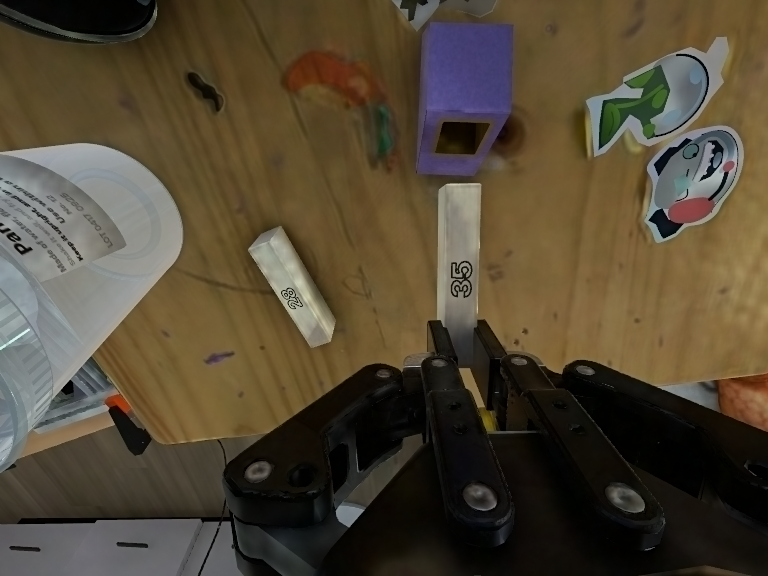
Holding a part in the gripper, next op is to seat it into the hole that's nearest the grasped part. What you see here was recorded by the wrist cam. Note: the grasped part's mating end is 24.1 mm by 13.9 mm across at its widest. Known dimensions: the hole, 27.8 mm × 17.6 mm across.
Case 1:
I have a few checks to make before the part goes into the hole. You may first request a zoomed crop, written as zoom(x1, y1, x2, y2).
zoom(300, 70, 640, 410)
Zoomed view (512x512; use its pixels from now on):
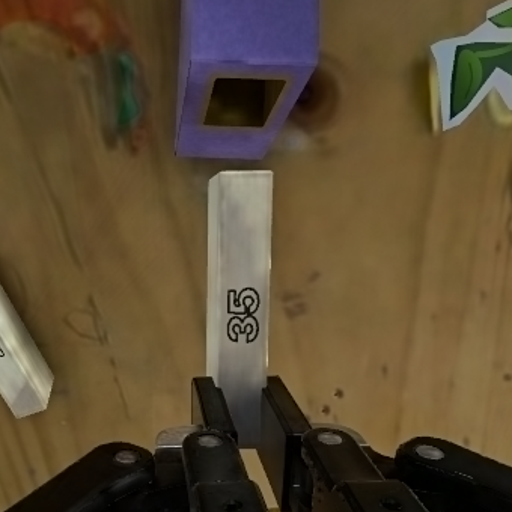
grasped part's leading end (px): [238, 174]
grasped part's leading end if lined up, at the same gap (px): [239, 169]
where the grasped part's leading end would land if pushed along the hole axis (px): [240, 111]
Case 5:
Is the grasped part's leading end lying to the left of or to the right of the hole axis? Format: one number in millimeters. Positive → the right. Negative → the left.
-0.1
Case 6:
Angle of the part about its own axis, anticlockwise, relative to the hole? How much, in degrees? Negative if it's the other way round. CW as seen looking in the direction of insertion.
0
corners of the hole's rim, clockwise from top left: [215, 77], [287, 80], [263, 127], [203, 125]
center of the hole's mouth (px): [241, 104]
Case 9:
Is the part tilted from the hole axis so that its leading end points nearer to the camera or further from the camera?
nearer
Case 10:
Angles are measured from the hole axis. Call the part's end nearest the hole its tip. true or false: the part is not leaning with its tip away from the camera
true
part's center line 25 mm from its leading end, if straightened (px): [235, 264]
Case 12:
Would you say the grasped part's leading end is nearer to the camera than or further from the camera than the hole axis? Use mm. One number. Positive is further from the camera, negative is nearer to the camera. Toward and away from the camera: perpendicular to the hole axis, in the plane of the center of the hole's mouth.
+4.0
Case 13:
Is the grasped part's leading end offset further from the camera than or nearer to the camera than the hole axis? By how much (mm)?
4.0 mm further
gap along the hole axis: 18.1 mm
